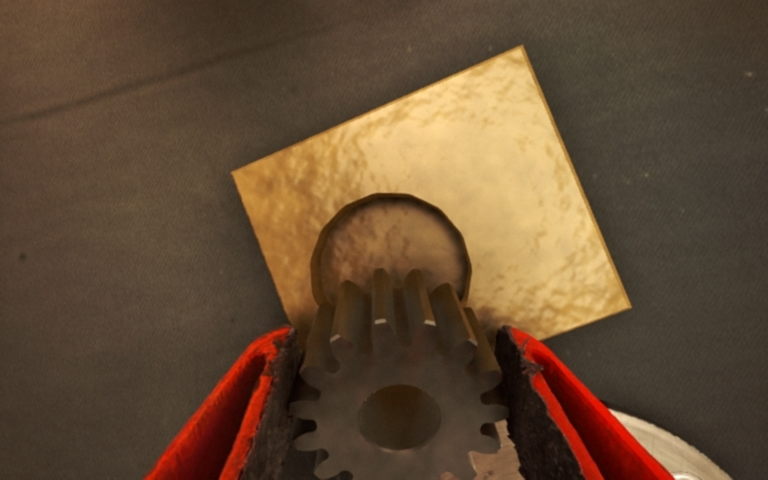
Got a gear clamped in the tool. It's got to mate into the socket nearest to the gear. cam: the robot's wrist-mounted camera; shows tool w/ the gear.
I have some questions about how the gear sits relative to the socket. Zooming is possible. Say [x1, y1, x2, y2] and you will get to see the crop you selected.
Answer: [200, 10, 670, 480]
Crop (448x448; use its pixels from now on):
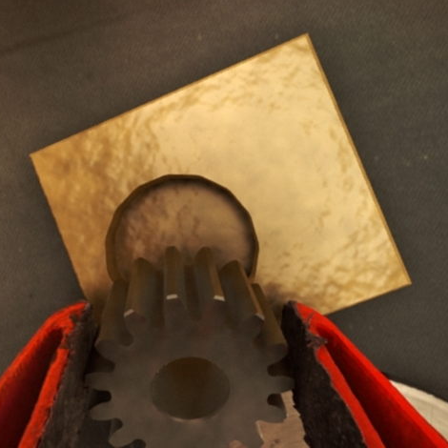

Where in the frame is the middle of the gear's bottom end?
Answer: (184, 321)

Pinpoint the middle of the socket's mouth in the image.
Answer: (180, 251)

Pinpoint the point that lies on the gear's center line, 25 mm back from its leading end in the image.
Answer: (190, 389)

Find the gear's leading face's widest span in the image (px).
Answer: 165 px

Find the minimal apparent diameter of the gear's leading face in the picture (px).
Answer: 143 px

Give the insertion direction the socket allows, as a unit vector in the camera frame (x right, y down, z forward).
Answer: [0.11, -0.01, 0.99]

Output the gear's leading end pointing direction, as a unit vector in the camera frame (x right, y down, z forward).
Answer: [-0.02, -0.30, 0.95]

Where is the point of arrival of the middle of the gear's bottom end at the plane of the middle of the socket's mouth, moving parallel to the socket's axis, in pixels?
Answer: (188, 311)

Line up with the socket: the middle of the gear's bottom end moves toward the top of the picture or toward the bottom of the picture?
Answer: up

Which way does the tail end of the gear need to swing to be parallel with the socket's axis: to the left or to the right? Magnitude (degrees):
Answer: left, 6.9°

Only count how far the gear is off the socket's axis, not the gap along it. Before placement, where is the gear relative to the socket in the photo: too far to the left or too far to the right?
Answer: It's too far to the right.

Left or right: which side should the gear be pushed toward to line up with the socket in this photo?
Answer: left

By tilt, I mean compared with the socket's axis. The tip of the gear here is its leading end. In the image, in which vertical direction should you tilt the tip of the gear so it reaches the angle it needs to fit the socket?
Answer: Down

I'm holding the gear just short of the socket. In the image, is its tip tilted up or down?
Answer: Up
